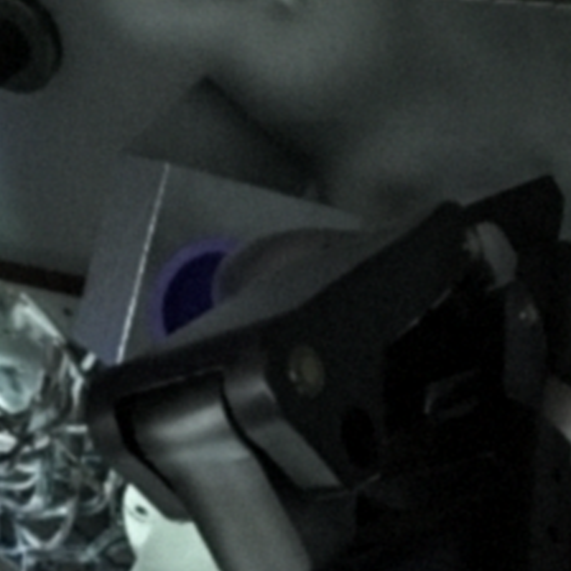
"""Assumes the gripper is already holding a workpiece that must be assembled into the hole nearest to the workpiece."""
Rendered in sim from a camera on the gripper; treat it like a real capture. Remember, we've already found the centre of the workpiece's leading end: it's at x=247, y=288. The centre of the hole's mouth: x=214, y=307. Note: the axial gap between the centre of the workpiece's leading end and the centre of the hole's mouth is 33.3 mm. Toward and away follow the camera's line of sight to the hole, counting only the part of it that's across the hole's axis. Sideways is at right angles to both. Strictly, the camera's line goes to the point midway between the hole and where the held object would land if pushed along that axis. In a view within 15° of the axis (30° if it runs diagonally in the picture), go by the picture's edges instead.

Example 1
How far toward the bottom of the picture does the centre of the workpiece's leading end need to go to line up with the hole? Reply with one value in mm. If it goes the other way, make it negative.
+9.6
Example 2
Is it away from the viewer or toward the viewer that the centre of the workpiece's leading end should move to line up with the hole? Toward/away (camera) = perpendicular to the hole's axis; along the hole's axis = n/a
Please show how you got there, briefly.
Leading end at x=247, y=288, hole at x=214, y=307
Gap along the axis ≈ 33.3 mm
Pushed straight in, it lands at x=201, y=269
Its miss has a component of 27.1 px toward the viewer
Scale that way ≈ 2.72 px/mm
Offset = 27.1 / 2.72 = 10.0 mm
So: away
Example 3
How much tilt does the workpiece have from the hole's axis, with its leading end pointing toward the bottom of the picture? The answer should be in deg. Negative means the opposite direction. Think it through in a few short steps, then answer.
Leading end at x=247, y=288
50 mm back along its center line: x=338, y=306
If it were straight, that would be at x=337, y=323
The difference has a component of 15.9 px toward the top of the picture
At about 3.94 px/mm, that's 15.9 / 3.94 = 4.0 mm
Its rear end leans asin(4.0 / 50) = 5° that way, so its leading end points toward the bottom of the picture
So: +5
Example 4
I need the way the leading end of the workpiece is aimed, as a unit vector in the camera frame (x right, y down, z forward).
[-0.55, -0.01, 0.84]
